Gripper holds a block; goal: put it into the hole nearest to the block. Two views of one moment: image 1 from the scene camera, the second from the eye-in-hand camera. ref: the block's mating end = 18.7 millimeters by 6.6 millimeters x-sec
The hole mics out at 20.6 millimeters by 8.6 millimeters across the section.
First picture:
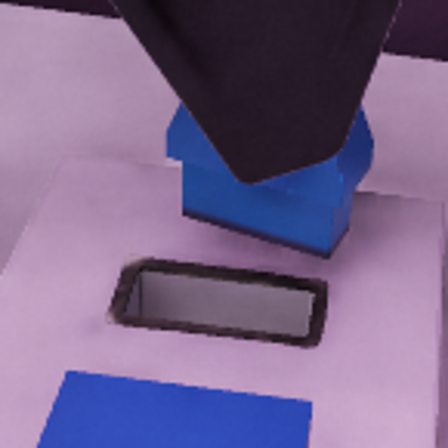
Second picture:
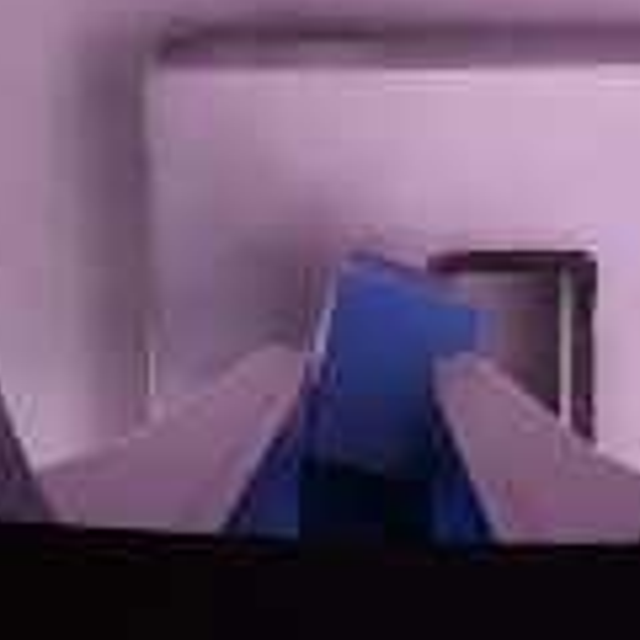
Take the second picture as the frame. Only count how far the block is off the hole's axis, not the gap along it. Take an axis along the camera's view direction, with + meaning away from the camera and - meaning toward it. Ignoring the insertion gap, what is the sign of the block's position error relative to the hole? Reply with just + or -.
-
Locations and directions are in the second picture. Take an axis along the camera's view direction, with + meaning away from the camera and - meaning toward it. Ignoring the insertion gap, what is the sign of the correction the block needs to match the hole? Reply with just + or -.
+
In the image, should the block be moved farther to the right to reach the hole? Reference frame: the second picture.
Yes
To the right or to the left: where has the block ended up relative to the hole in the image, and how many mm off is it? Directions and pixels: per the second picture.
To the left, 9.7 mm
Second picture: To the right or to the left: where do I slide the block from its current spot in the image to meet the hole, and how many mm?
To the right, 9.7 mm
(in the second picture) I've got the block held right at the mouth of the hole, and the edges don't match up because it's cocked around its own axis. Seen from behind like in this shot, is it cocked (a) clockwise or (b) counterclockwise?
a
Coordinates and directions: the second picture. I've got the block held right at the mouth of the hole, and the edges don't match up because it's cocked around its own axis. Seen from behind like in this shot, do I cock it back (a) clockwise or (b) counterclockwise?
b
